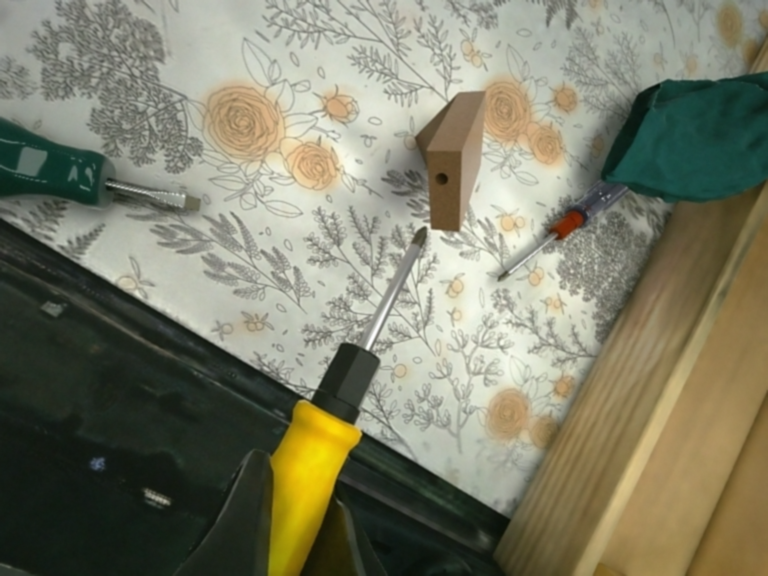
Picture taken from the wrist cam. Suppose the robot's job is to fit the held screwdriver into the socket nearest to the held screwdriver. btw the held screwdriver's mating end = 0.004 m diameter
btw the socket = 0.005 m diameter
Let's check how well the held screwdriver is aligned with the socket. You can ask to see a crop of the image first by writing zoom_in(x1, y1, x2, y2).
zoom_in(340, 120, 510, 290)
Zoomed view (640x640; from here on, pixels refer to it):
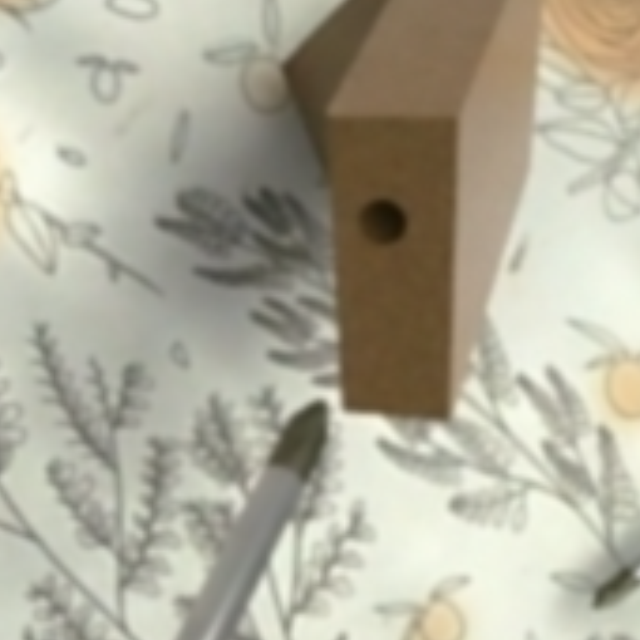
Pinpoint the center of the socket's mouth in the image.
[382, 222]
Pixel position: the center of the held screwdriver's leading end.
[322, 402]
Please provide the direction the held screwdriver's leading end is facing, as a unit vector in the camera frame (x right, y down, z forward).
[0.43, -0.83, 0.37]
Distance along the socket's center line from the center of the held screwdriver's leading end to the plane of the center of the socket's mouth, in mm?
29 mm
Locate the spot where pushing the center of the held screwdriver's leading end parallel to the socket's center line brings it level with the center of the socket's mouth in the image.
[395, 229]
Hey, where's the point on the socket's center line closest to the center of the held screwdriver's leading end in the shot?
[306, 394]
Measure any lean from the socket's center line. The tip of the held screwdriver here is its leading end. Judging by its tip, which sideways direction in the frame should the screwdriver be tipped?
Left
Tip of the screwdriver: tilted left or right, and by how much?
Right by 3.0°
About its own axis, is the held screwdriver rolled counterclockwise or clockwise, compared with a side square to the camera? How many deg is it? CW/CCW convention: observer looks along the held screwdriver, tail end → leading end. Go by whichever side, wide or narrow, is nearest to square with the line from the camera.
Counterclockwise, 23.8°
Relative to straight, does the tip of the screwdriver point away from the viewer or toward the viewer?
toward
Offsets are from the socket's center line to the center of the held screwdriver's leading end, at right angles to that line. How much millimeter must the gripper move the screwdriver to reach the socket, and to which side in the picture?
2 mm to the left
